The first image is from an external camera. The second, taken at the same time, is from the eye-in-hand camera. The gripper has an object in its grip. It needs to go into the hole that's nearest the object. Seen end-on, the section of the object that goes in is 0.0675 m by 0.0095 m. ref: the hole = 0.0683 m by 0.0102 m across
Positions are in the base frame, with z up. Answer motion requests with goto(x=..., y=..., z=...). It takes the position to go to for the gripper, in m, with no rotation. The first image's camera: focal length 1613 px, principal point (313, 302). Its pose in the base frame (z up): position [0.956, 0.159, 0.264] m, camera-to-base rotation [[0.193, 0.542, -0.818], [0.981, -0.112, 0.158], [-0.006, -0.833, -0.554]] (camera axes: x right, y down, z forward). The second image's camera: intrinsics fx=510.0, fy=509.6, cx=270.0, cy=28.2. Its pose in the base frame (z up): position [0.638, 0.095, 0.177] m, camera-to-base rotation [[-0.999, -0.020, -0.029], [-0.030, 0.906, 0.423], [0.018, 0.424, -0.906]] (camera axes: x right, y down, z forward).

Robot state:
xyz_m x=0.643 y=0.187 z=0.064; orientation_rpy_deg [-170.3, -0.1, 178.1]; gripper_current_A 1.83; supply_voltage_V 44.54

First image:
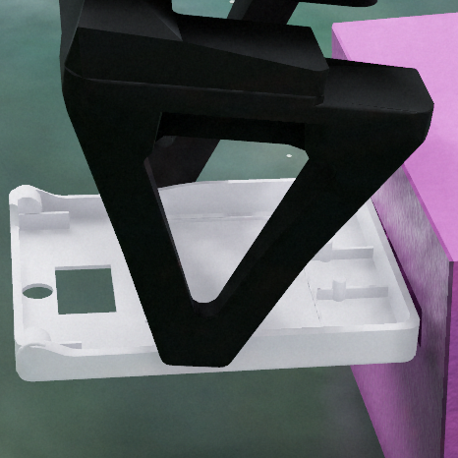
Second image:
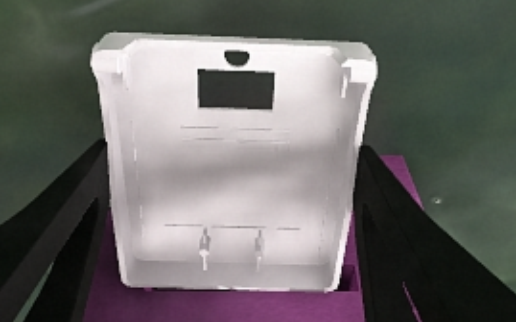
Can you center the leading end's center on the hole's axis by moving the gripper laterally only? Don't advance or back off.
goto(x=0.636, y=0.187, z=0.063)
